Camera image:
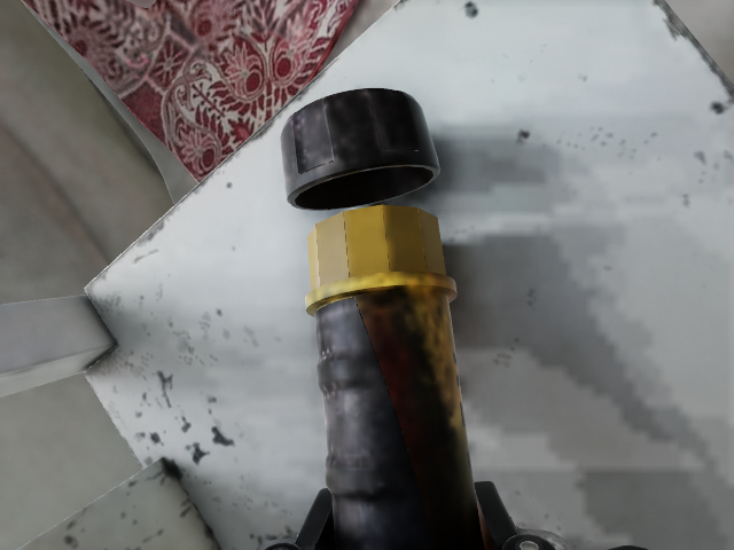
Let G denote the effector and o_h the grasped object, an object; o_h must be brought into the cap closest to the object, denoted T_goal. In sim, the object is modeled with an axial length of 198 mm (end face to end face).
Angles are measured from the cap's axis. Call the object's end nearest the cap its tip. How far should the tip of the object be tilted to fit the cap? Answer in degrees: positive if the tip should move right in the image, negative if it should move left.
-5°
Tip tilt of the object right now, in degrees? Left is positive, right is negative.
-5°
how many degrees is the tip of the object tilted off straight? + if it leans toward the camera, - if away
-14°
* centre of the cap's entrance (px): x=364, y=190
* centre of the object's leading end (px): x=373, y=233
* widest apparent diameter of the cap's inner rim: 140 px
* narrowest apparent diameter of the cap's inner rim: 32 px
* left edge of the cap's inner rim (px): x=295, y=204
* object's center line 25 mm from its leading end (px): x=381, y=302
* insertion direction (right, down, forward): [-0.20, -0.98, 0.04]
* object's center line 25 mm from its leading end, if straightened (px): x=387, y=303
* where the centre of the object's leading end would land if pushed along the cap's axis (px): x=365, y=193
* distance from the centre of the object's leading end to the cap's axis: 5.6 mm
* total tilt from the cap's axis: 15°
